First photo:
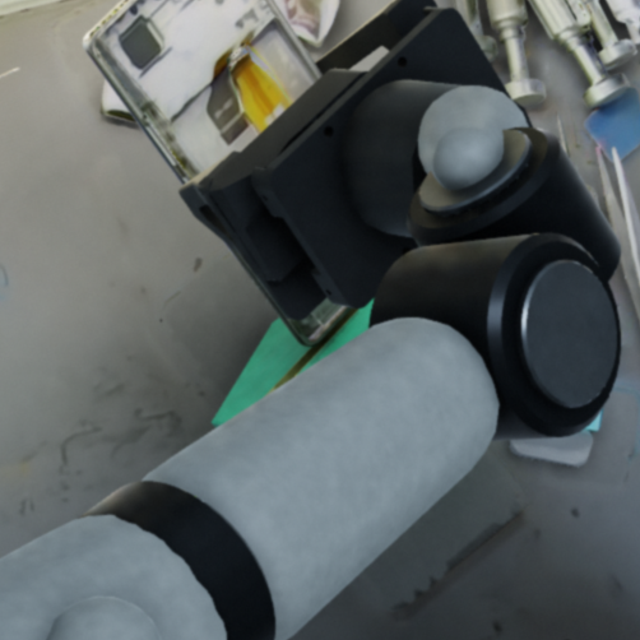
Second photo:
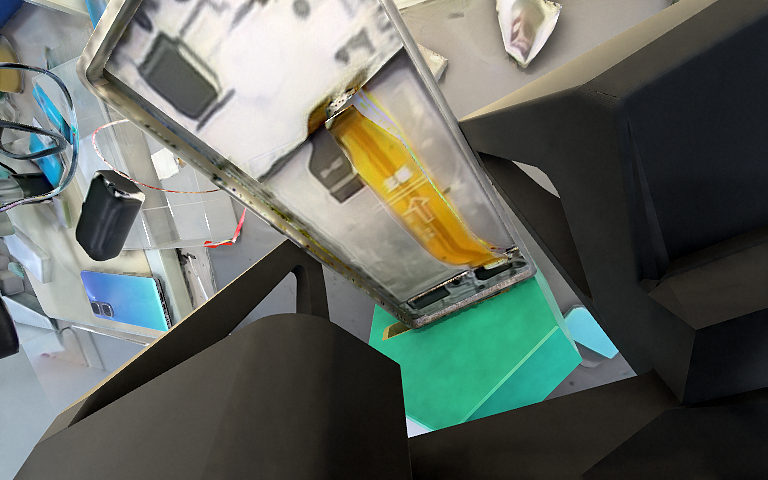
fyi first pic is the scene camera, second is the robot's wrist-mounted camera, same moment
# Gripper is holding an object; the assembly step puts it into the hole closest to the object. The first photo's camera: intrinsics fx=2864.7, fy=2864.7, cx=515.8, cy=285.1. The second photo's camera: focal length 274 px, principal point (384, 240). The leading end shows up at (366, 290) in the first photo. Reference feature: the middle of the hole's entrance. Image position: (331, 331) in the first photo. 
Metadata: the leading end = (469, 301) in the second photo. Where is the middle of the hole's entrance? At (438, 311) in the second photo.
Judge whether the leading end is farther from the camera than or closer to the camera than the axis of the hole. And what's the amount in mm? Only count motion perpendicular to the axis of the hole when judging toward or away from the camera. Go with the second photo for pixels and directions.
Closer, 13 mm
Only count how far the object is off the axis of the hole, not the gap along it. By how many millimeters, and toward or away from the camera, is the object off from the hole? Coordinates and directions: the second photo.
13 mm toward the camera.
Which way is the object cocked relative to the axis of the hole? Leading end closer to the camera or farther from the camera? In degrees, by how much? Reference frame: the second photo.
Farther, 9 degrees
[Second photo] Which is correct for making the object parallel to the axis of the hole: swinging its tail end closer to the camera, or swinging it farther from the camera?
Farther
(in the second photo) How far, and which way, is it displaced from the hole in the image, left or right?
17 mm right
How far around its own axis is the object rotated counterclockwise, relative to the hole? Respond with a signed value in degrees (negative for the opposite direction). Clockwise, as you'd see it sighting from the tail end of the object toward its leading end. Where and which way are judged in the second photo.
+5
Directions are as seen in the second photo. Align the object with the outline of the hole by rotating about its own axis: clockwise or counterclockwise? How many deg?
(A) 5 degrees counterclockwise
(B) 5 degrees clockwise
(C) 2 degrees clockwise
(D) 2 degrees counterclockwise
B
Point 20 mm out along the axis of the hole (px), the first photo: (300, 296)
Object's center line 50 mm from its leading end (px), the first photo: (301, 198)
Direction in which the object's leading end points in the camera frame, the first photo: [0.49, 0.73, 0.47]
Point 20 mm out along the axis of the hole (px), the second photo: (418, 291)
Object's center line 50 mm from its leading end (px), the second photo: (420, 247)
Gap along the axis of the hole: 3 mm
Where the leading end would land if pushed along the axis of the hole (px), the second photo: (472, 304)
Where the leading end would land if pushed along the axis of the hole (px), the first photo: (370, 295)
